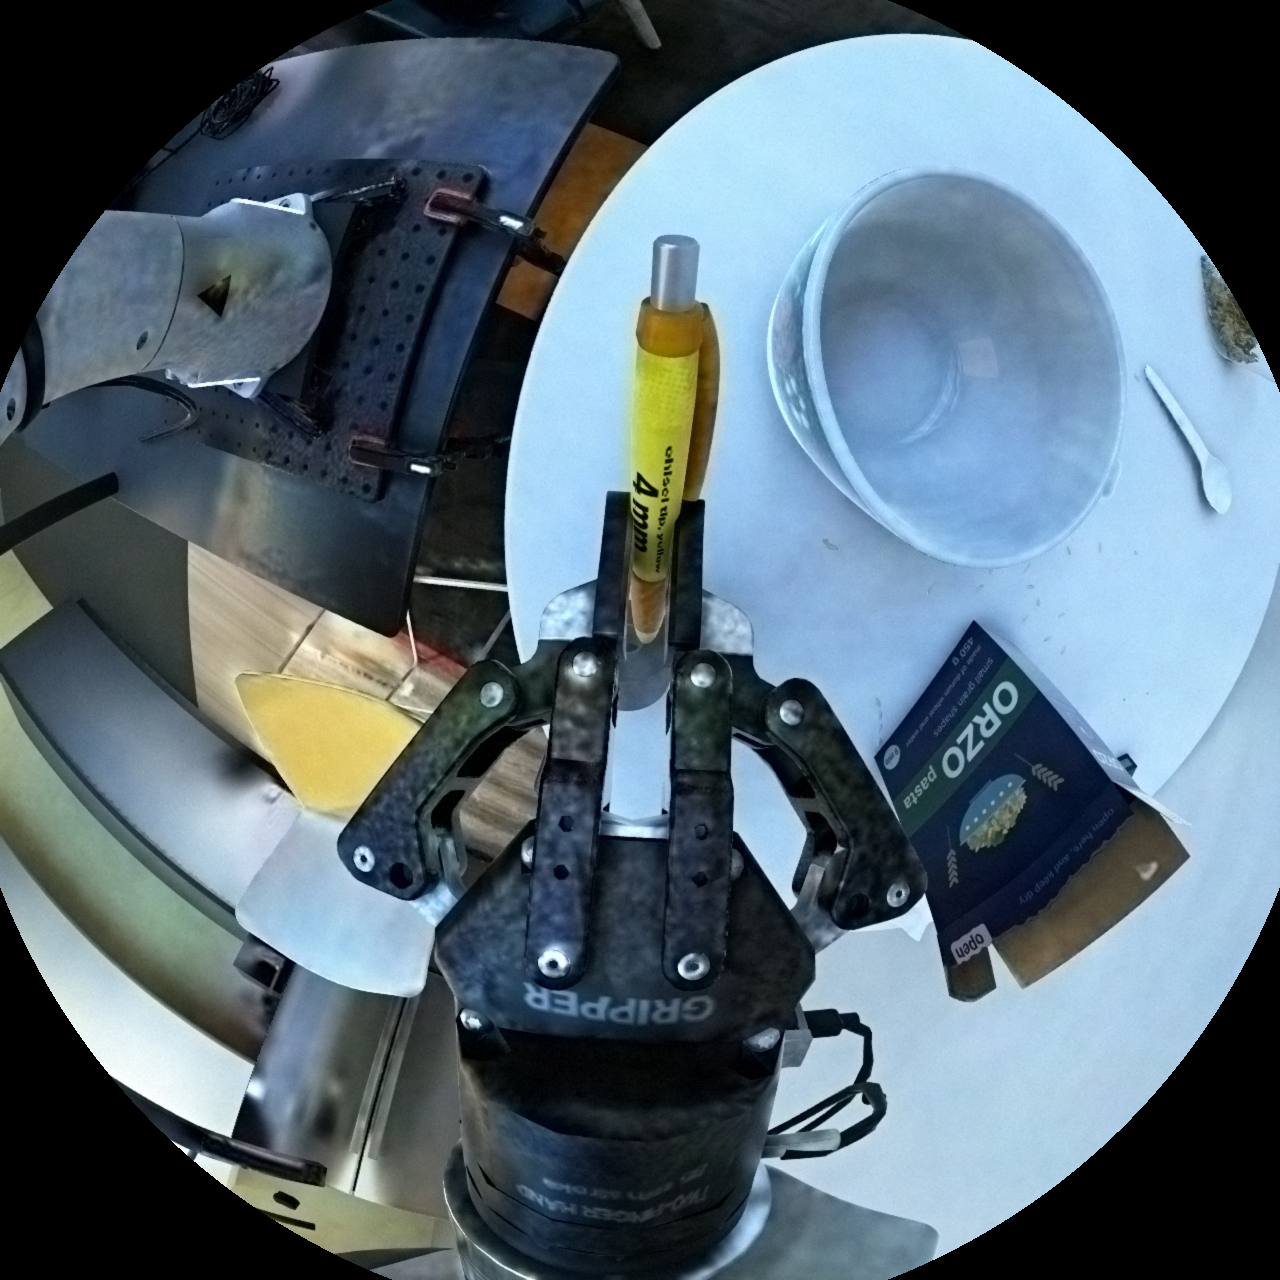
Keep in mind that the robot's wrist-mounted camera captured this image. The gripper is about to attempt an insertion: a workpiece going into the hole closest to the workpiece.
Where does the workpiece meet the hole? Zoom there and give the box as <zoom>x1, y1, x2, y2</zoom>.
<zoom>590, 550, 720, 680</zoom>
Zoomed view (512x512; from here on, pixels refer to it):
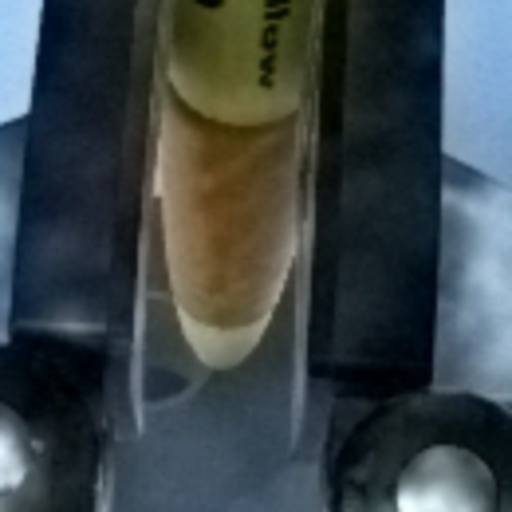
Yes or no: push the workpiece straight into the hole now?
No. Tilt the workpiece's tail end 8 degrees to the far side, pivoting on its leading end. Move the workpiece 7.2 mm left. Then push it straight in.
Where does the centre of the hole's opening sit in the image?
(145, 349)
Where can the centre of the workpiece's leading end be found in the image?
(221, 345)
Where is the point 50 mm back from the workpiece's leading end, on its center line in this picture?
(241, 61)
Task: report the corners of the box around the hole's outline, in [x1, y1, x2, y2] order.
[85, 298, 206, 401]
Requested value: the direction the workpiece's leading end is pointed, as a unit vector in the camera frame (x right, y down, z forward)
[-0.02, 0.40, 0.92]
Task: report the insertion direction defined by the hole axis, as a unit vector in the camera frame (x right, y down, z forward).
[-0.01, 0.52, 0.86]
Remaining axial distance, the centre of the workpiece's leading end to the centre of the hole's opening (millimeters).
1.4 mm
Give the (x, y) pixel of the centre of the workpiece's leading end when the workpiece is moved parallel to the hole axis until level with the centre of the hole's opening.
(220, 353)
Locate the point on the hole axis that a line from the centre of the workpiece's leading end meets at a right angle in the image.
(145, 341)
